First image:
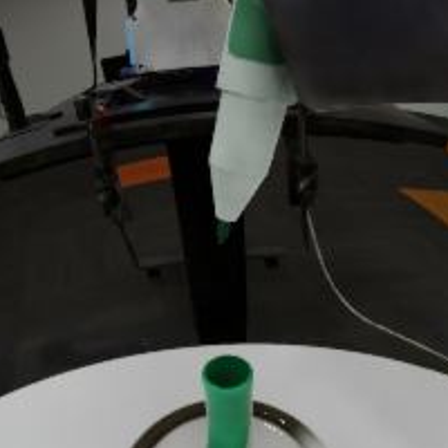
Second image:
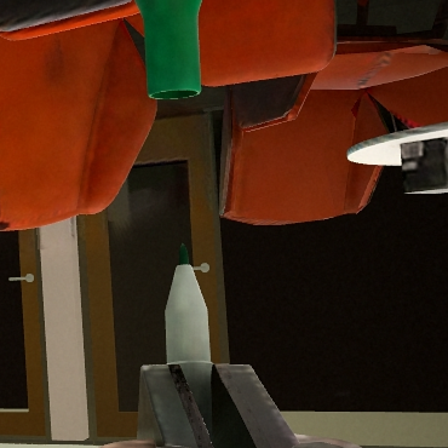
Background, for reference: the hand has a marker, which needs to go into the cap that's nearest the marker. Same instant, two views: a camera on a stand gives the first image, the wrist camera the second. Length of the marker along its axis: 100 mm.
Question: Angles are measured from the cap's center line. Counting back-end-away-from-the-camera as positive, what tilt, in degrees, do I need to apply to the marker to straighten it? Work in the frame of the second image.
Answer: 15 degrees
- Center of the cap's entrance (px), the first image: (227, 371)
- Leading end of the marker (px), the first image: (219, 245)
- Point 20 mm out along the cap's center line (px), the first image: (222, 293)
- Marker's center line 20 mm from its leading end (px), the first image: (247, 126)
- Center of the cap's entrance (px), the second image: (174, 94)
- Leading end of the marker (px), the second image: (182, 242)
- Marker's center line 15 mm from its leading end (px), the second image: (186, 315)
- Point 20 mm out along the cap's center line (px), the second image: (179, 193)
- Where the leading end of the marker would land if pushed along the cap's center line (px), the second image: (174, 94)
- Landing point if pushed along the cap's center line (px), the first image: (227, 371)
